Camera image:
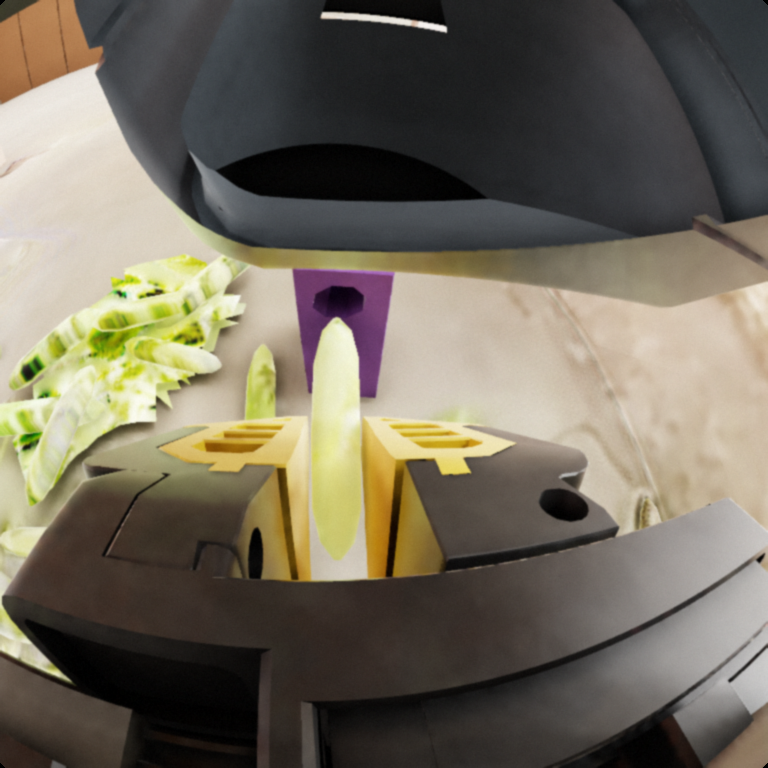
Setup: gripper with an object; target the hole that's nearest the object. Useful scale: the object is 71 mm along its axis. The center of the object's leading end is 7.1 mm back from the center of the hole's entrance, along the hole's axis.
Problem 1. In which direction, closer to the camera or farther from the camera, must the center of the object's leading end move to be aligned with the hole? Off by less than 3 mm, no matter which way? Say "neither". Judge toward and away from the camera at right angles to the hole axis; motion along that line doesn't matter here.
neither
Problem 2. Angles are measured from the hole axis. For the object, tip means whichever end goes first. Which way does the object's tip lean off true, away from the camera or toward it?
Toward
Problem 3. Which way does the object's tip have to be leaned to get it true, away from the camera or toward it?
Away
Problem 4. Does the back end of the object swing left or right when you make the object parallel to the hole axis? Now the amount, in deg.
left, 6 degrees
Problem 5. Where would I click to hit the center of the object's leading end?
[336, 318]
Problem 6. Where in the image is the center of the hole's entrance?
[338, 302]
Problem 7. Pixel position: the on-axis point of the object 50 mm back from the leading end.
[335, 484]
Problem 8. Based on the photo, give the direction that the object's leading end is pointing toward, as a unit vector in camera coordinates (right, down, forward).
[-0.03, -0.95, 0.30]
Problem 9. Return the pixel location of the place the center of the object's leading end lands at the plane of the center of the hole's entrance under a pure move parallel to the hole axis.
[338, 302]
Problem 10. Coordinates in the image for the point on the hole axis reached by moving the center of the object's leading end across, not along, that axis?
[336, 318]
